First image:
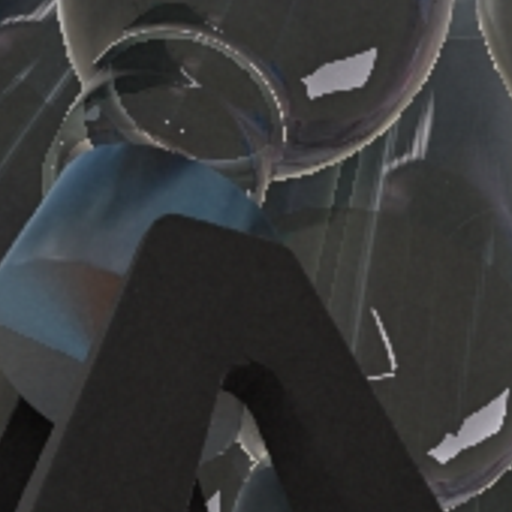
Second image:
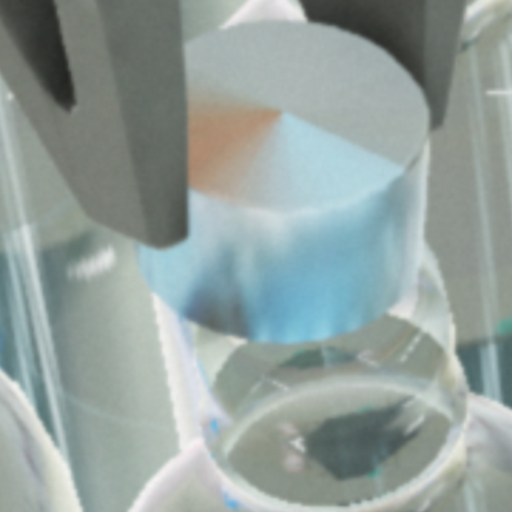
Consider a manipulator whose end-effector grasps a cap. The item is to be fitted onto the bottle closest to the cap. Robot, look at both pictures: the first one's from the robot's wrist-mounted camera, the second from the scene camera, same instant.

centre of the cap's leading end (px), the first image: [167, 245]
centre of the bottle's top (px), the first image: [141, 205]
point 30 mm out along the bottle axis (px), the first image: [41, 414]
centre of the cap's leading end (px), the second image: [277, 244]
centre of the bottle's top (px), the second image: [315, 292]
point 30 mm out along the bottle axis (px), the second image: [280, 70]
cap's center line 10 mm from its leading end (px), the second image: [280, 166]
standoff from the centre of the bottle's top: 3.9 mm
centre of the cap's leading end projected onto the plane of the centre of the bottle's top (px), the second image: [282, 272]
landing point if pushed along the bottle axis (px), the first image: [177, 222]
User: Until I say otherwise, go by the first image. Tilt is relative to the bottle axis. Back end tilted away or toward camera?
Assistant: away
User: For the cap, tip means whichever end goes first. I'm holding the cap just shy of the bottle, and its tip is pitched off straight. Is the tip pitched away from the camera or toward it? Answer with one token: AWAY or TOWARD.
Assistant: TOWARD
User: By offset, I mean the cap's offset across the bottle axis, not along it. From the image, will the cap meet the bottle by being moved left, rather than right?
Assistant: Yes
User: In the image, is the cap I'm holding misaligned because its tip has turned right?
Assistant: Yes
